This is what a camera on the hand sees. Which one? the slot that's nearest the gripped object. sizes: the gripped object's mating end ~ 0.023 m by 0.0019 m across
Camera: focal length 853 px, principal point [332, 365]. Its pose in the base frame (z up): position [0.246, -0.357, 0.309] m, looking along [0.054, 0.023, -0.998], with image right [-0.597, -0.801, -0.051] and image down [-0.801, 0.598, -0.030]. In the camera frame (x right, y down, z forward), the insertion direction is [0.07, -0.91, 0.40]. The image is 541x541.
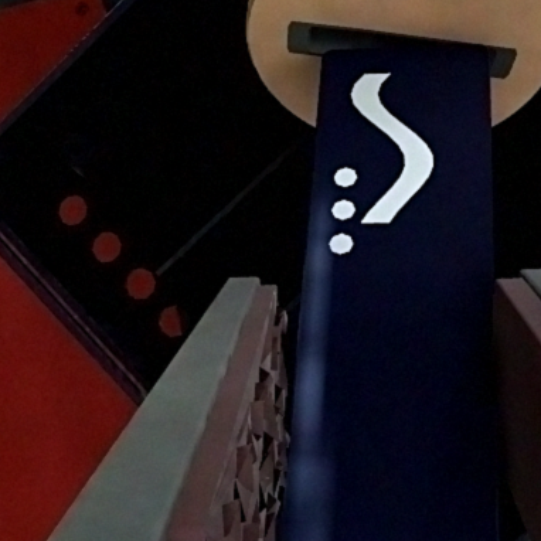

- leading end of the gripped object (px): [405, 49]
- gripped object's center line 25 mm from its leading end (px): [400, 200]
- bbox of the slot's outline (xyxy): [306, 25, 498, 74]
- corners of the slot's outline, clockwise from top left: [308, 25], [498, 48], [489, 74], [306, 51]
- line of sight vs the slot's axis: 46°
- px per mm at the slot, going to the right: 7.2
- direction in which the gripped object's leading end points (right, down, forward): [0.06, -0.91, 0.41]

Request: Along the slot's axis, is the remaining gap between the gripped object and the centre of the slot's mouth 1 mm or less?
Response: yes
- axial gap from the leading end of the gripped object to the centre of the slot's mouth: 0.2 mm
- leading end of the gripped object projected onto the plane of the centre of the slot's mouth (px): [405, 48]

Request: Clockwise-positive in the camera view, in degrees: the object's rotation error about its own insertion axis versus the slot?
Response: -12°

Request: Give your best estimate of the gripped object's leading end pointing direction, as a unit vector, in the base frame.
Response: [0.72, -0.58, -0.38]

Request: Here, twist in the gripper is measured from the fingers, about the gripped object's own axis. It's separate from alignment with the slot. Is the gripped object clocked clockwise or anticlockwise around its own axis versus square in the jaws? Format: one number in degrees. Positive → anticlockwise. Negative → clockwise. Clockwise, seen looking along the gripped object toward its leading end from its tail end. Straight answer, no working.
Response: 5

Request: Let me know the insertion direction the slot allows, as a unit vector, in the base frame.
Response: [0.71, -0.59, -0.37]

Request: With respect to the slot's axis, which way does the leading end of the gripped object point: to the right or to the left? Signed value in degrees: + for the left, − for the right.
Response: 1

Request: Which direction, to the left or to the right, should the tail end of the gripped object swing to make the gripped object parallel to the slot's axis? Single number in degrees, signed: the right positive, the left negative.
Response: -1

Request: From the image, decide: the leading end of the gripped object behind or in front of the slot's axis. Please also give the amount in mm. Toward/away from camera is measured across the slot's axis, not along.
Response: 0.3 mm in front

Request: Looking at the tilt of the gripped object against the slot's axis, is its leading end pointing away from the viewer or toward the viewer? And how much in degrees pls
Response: 1° away
